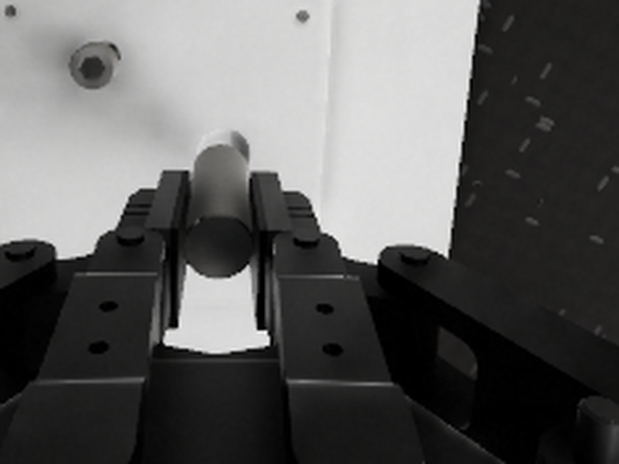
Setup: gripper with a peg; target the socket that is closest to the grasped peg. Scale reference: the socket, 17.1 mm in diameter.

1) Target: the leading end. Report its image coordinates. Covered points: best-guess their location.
(220, 169)
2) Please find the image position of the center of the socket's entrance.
(223, 153)
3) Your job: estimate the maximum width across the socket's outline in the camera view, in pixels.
52 px
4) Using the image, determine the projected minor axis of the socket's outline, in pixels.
49 px
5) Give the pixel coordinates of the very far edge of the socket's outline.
(222, 178)
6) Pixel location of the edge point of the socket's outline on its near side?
(225, 128)
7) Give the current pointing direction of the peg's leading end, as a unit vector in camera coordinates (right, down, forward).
[-0.01, -0.26, 0.97]
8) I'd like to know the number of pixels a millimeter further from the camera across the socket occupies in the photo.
2.9
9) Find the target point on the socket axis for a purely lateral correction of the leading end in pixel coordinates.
(222, 177)
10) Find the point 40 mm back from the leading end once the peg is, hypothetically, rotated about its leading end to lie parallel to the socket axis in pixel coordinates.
(216, 230)
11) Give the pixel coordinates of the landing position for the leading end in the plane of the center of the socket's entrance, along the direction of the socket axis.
(222, 147)
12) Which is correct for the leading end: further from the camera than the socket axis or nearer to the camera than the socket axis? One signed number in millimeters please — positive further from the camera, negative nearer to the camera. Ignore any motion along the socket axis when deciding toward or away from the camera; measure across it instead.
-2
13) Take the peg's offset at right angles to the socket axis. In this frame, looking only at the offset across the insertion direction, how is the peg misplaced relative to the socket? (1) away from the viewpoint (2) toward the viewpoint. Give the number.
2
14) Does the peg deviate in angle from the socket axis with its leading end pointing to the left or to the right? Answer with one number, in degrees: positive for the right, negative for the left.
-1
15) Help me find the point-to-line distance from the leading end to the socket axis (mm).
2 mm
